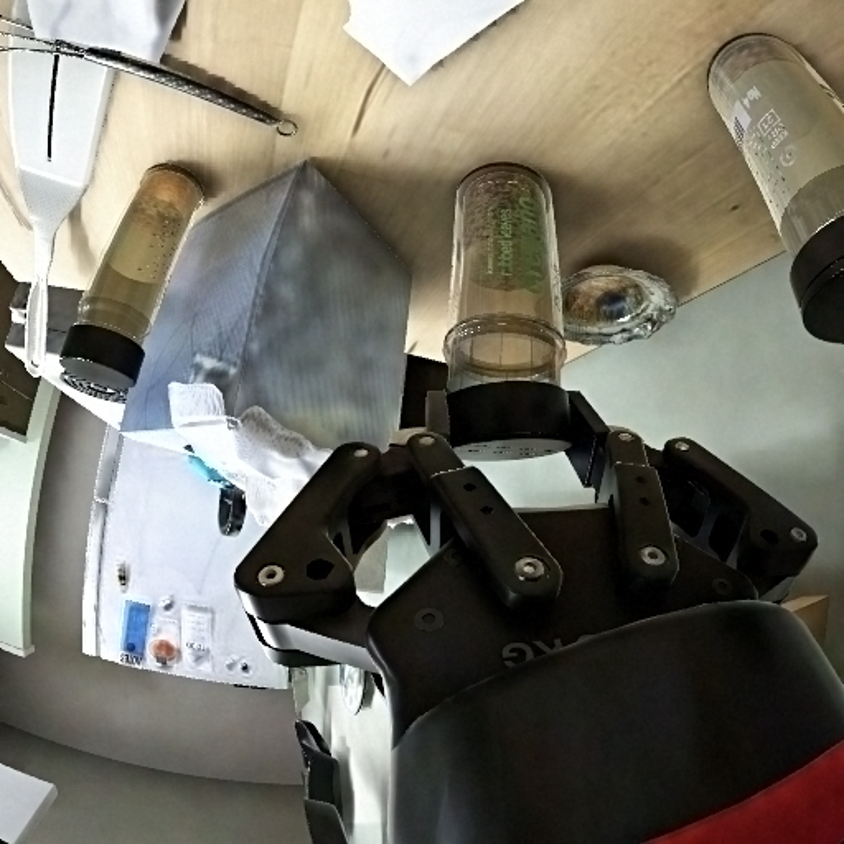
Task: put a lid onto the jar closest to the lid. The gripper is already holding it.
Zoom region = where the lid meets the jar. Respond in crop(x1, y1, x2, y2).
crop(400, 310, 590, 500)
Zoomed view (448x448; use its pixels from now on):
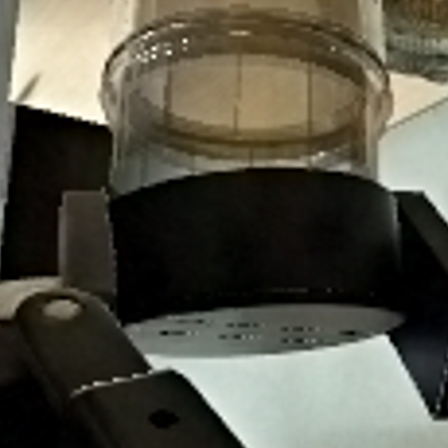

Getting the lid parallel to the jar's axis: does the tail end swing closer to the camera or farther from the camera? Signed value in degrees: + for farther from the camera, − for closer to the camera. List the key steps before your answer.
If it were straight, the lid would be seen about 71° from end-on
It's seen about 74° from end-on
Its tail end leans 74 - 71 = 3° farther from the camera, so its leading end points closer to the camera
=> -3

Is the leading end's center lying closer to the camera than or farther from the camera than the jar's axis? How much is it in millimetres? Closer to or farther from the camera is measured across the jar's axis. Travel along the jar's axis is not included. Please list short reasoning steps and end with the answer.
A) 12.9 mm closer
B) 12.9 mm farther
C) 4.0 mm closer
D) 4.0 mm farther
Leading end at (244, 216), jar at (243, 187)
Gap along the axis ≈ 3.4 mm
Pushed straight on, it lands at (245, 196)
Its miss has a component of 8.3 px farther from the camera
Scale that way ≈ 2.1 px/mm
Offset = 8.3 / 2.1 = 4.0 mm
=> D

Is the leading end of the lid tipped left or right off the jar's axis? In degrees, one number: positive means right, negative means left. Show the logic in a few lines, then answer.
Leading end at (244, 216)
10 mm back along its center line: (248, 275)
If it were straight, that would be at (242, 274)
The difference has a component of 6.8 px right
At about 6.18 px/mm, that's 6.8 / 6.18 = 1.1 mm
Its tail end leans asin(1.1 / 10) = 6° that way, so its leading end points left
=> -6

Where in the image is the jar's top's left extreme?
(109, 183)

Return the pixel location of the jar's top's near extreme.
(245, 134)

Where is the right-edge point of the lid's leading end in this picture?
(393, 206)

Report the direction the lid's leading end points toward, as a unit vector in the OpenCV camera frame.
[-0.02, -0.97, 0.24]

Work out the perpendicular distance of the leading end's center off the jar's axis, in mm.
4.0 mm
